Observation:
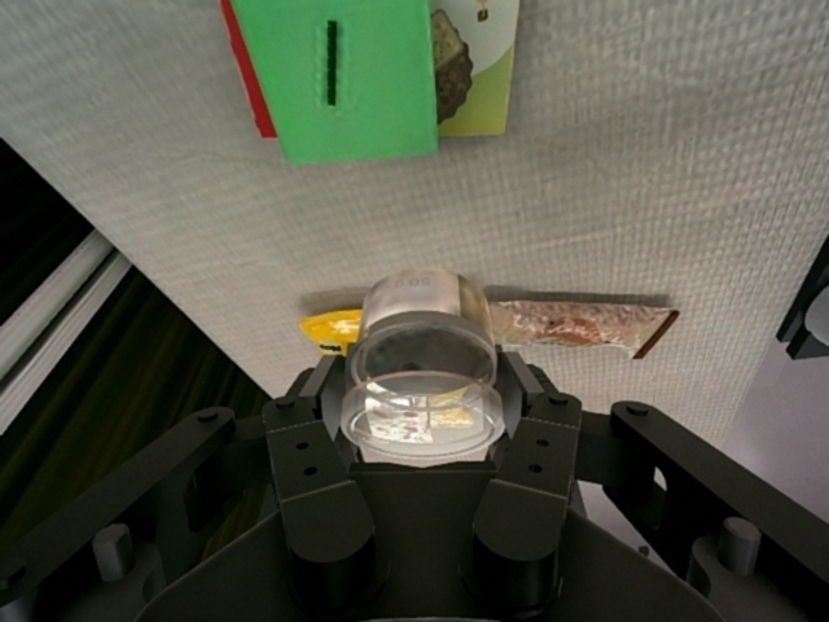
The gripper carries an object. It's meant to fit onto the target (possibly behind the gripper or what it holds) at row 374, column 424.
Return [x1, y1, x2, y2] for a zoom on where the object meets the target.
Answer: [270, 190, 580, 500]
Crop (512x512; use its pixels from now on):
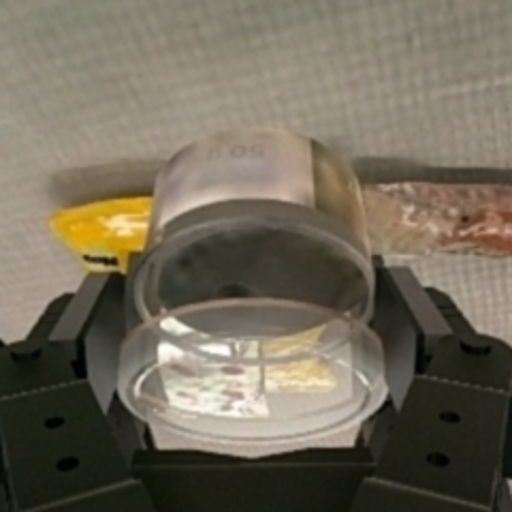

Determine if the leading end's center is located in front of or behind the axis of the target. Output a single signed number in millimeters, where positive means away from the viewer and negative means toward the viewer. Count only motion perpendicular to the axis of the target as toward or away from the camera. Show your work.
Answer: Leading end at x=252, y=366, target at x=255, y=304
Gap along the axis ≈ 13.1 mm
Pushed straight on, it lands at x=252, y=319
Its miss has a component of 15.2 px away from the viewer
Scale that way ≈ 2.37 px/mm
Offset = 15.2 / 2.37 = 6.4 mm
Answer: 6.4

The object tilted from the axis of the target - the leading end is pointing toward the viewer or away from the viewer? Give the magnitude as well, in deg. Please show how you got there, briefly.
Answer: Leading end at x=252, y=366
10 mm back along its center line: x=252, y=408
If it were straight, that would be at x=251, y=406
The difference has a component of 2.0 px away from the viewer
At about 2.14 px/mm, that's 2.0 / 2.14 = 0.9 mm
Its tail end leans asin(0.9 / 10) = 5° that way, so its leading end points toward the viewer
Answer: Toward, 5°

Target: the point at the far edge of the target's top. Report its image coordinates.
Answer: x=254, y=368

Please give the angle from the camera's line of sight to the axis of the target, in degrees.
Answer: 55°

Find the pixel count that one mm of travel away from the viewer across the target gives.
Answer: 2.4
